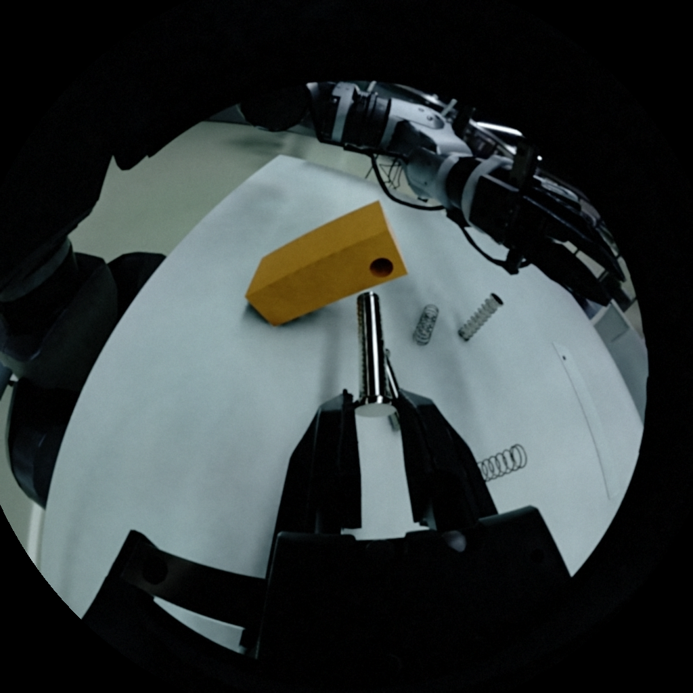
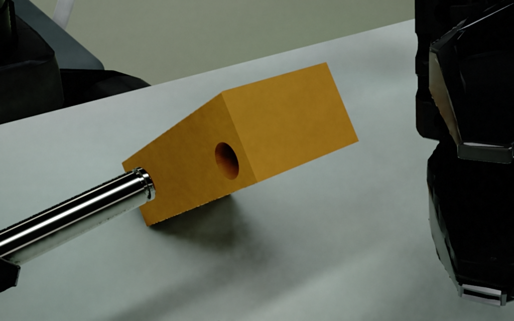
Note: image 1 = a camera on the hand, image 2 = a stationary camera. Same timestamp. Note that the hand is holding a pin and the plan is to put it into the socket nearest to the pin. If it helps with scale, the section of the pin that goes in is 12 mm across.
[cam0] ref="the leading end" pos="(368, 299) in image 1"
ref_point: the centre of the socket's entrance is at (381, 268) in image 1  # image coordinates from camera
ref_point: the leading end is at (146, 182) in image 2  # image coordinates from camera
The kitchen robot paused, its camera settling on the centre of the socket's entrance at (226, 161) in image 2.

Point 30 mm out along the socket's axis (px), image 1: (387, 301)
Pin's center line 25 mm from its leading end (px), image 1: (370, 340)
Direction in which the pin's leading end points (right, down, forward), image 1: [0.00, -0.83, 0.55]
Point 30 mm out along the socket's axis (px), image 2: (152, 188)
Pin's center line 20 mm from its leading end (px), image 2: (92, 208)
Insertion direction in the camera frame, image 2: [0.77, -0.29, 0.57]
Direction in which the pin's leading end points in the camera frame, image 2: [0.75, -0.39, 0.53]
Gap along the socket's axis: 27.0 mm
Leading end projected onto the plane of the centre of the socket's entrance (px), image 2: (211, 159)
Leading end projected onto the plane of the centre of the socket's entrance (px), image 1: (365, 269)
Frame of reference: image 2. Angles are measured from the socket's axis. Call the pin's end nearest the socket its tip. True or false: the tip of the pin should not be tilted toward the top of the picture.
True
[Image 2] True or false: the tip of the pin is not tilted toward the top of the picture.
False
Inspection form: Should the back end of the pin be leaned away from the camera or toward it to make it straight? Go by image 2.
The back end should be leaned 2° toward the camera.
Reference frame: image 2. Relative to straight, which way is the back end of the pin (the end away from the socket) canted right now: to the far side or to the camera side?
Far side
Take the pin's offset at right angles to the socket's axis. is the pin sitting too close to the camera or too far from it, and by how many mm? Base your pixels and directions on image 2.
too far from the camera, 9.1 mm
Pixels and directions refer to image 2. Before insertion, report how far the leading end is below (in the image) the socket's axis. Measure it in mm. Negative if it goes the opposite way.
-2.5
